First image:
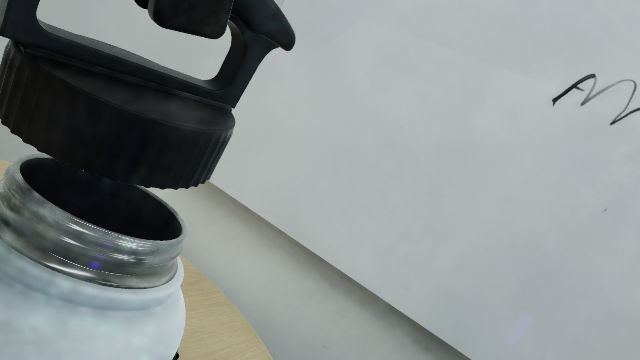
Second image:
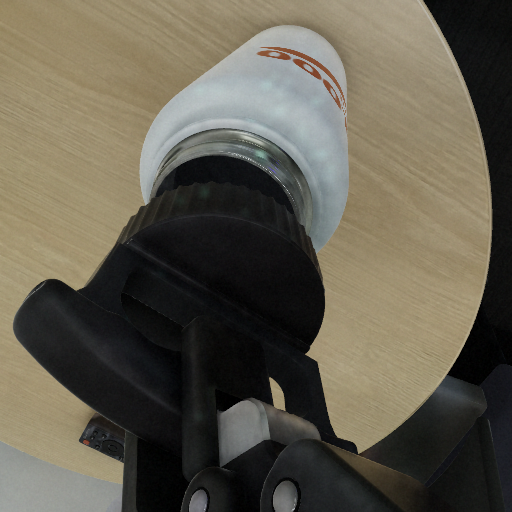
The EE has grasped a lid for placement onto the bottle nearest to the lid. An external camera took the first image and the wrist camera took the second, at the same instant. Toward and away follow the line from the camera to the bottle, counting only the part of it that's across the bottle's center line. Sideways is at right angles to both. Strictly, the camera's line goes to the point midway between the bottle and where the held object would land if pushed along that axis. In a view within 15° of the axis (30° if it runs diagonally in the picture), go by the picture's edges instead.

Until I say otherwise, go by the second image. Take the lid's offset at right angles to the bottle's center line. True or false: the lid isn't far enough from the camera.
False
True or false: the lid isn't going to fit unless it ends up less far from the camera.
True
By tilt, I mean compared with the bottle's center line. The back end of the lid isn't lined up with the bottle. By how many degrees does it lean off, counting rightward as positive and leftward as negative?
+11°
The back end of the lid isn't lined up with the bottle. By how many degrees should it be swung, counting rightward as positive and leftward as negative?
-11°
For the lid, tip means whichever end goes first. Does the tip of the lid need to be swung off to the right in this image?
Yes.
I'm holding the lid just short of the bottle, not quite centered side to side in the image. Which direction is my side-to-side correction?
Leftward.
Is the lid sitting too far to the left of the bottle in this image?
No
